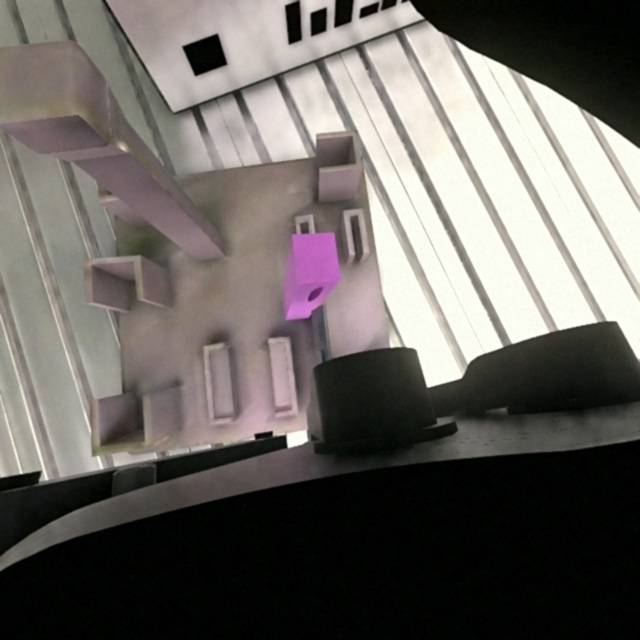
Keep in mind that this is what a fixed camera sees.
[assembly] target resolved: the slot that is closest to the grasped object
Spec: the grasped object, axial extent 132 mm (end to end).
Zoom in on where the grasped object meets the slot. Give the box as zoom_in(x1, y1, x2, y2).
zoom_in(260, 250, 380, 370)
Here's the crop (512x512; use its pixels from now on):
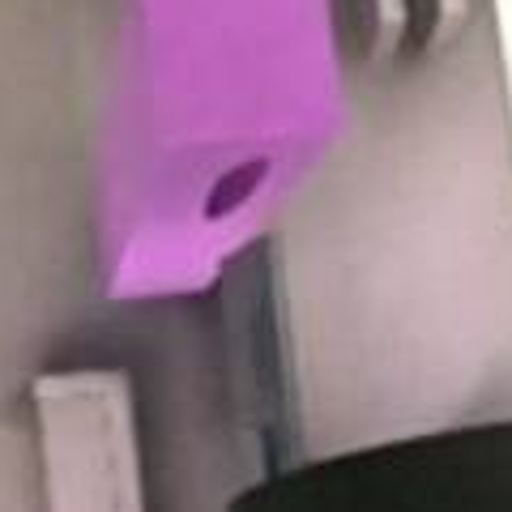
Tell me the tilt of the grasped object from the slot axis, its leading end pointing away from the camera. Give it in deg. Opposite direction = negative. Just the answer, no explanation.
-4
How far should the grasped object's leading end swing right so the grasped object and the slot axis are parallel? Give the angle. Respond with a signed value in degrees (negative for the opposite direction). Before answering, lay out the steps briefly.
Leading end at [245, 246]
20 mm back along its center line: [264, 427]
If it were straight, that would be at [268, 427]
The difference has a component of 3.4 px left
At about 9.19 px/mm, that's 3.4 / 9.19 = 0.4 mm
Its back end leans asin(0.4 / 20) = 1° that way, so its leading end points right
=> -1
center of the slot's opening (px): [232, 192]
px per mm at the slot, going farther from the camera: 1.8
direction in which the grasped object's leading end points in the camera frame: [-0.10, -0.99, 0.04]
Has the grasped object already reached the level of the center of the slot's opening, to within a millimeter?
no
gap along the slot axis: 7.5 mm
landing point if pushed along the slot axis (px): [237, 179]
